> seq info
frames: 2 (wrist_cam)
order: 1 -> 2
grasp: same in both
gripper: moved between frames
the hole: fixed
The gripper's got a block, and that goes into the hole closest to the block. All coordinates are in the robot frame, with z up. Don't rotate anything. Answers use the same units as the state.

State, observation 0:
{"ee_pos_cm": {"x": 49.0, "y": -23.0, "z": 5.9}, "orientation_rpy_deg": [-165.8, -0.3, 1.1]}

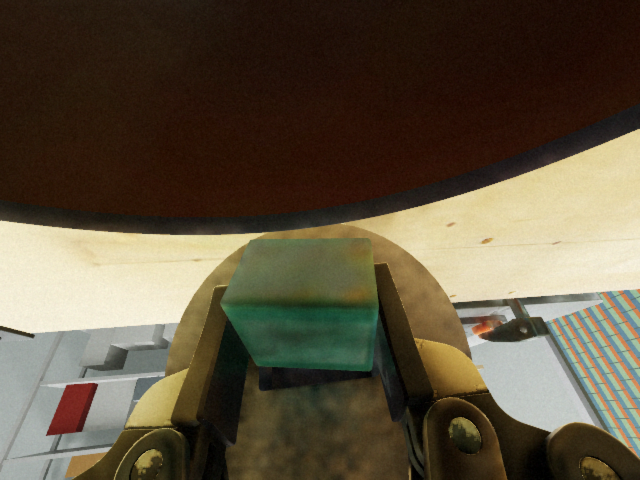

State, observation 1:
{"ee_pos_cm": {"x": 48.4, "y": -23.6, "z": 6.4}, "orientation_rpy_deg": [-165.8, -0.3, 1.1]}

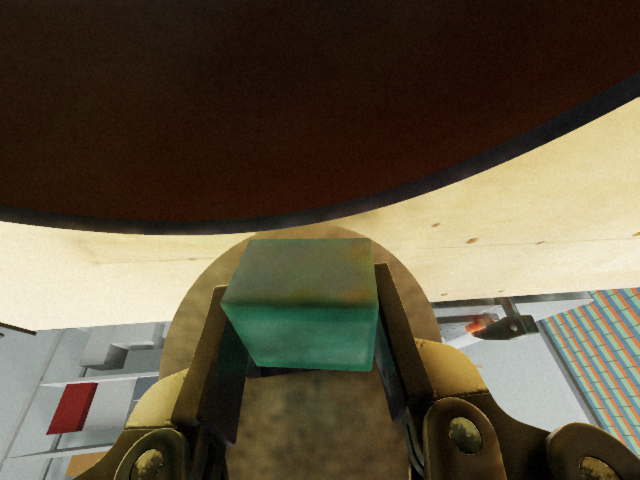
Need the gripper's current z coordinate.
6.4 cm
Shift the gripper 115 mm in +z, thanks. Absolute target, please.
{"x": 48.4, "y": -23.6, "z": 17.9}
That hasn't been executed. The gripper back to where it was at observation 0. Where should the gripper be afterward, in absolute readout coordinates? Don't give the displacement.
{"x": 49.0, "y": -23.0, "z": 5.9}
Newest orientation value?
[-165.8, -0.3, 1.1]
